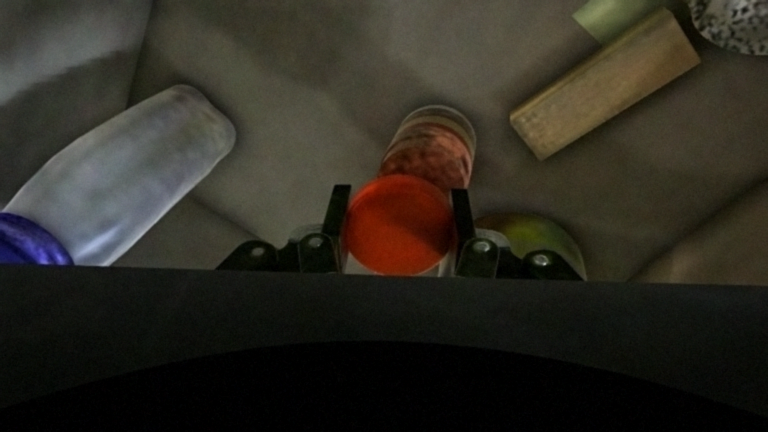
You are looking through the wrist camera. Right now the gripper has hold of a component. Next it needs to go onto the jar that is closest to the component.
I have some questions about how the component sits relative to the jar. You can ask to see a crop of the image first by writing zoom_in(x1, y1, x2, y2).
zoom_in(310, 100, 530, 320)
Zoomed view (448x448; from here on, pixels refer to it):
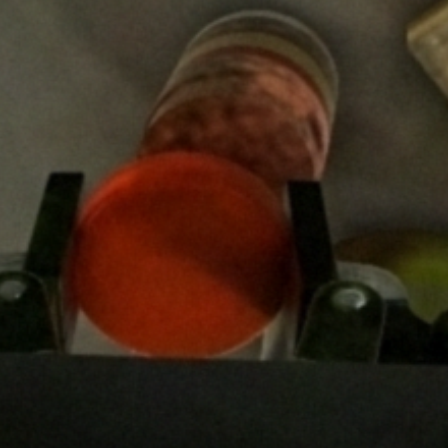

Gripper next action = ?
Tilt the component's back end 8° to the left and 2° away from the viewer, pivoting on its leading end. Shift the component 3.9 mm to the right and 1.9 mm toward the viewer. Then push it straight on.
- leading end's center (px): (182, 247)
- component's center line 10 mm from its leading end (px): (180, 276)
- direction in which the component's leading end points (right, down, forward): [0.06, -0.54, 0.84]
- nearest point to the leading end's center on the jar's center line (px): (203, 245)
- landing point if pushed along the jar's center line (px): (204, 179)
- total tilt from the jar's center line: 8°
